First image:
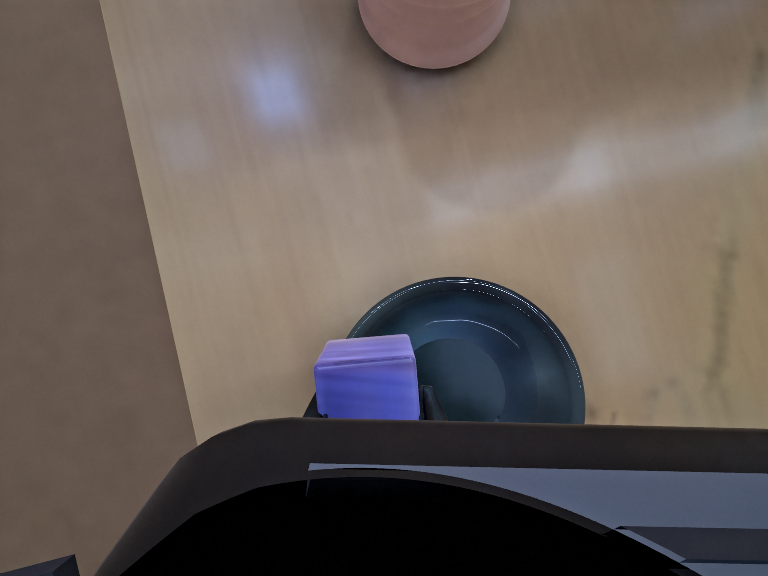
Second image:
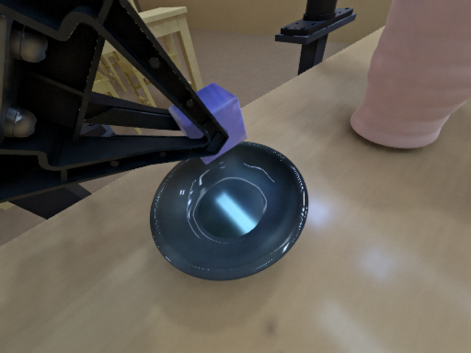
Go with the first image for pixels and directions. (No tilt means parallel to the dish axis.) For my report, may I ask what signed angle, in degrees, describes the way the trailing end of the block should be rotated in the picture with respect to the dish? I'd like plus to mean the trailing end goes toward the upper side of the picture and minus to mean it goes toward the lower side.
+8°
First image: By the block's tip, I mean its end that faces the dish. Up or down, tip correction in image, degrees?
Down 8°
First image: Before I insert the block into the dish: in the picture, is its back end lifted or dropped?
Dropped
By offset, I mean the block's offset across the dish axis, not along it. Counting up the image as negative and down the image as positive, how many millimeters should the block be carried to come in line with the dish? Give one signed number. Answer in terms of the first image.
+11 mm
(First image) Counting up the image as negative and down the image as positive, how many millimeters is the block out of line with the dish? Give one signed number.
-11 mm
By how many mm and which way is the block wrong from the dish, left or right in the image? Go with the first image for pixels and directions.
30 mm left
